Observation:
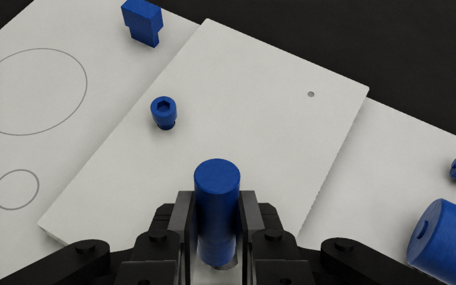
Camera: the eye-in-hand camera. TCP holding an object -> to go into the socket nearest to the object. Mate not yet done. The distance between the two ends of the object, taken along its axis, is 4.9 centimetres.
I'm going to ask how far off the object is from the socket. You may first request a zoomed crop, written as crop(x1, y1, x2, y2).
crop(140, 125, 300, 285)
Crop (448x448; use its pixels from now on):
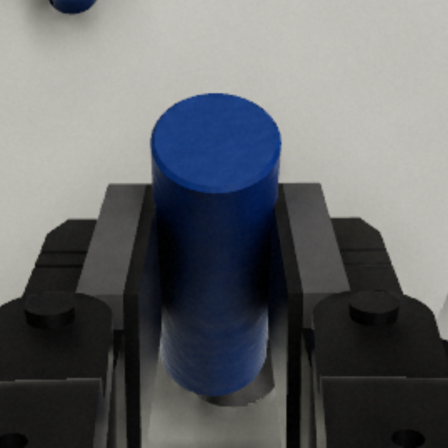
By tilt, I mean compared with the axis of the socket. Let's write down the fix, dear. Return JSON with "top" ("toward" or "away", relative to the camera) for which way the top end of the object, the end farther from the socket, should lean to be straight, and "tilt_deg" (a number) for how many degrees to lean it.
{"top": "toward", "tilt_deg": 15}
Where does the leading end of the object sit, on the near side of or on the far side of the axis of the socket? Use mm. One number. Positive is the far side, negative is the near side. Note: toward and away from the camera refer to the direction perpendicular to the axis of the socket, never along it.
-1.5
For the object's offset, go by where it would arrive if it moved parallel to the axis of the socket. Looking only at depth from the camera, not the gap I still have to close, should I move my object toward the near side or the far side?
Toward the far side.
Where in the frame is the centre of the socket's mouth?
[231, 351]
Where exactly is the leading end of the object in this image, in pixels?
[213, 349]
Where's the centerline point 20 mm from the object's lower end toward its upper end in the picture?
[214, 273]
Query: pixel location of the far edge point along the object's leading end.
[214, 303]
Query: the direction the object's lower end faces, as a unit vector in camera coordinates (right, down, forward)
[-0.03, 0.71, 0.71]
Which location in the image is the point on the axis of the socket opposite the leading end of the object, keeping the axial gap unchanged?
[232, 339]
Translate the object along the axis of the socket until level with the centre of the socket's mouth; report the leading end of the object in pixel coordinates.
[213, 360]
